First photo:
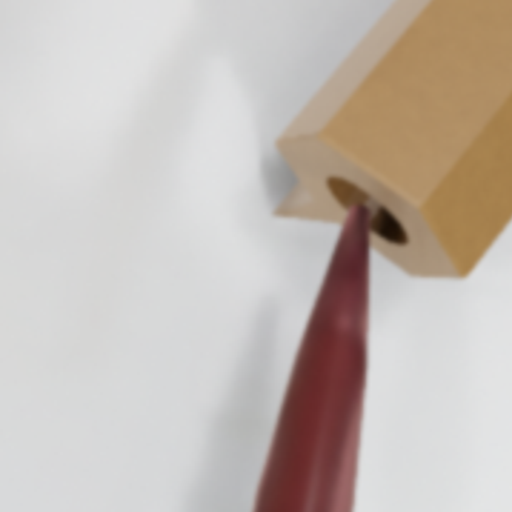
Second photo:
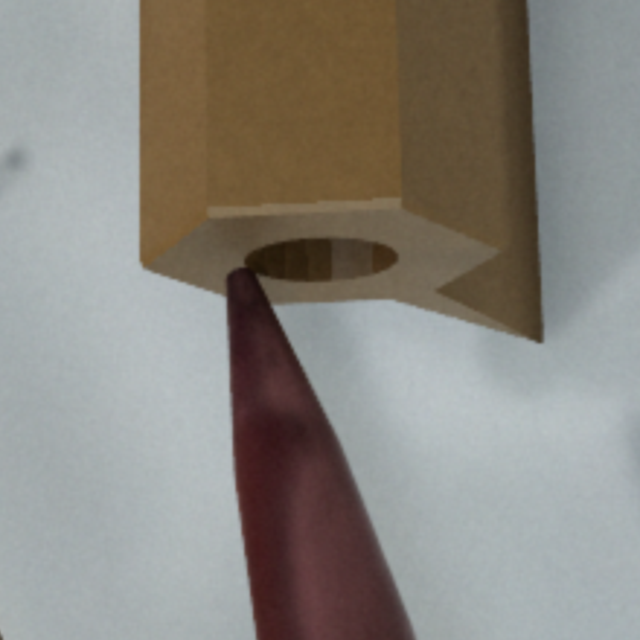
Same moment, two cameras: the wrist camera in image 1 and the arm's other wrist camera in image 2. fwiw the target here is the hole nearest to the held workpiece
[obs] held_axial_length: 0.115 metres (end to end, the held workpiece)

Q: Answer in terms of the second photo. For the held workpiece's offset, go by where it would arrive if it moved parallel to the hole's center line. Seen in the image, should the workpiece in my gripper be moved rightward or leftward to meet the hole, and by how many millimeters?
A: Rightward, 5 mm
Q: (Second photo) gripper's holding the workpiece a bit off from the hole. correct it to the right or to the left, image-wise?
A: to the right
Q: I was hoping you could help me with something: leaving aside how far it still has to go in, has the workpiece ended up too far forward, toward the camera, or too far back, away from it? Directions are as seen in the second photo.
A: forward
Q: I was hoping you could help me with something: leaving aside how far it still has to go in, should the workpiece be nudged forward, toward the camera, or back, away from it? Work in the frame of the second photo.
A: back
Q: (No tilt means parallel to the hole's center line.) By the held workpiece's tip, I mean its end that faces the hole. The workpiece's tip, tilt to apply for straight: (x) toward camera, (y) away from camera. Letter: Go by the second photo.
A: x
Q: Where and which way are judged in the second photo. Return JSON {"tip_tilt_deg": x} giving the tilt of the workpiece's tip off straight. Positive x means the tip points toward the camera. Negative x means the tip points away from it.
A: {"tip_tilt_deg": -25}
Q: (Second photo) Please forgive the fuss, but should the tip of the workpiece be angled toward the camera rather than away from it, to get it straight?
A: Yes
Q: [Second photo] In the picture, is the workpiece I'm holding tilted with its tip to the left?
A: Yes
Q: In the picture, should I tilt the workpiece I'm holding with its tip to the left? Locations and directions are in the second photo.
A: No
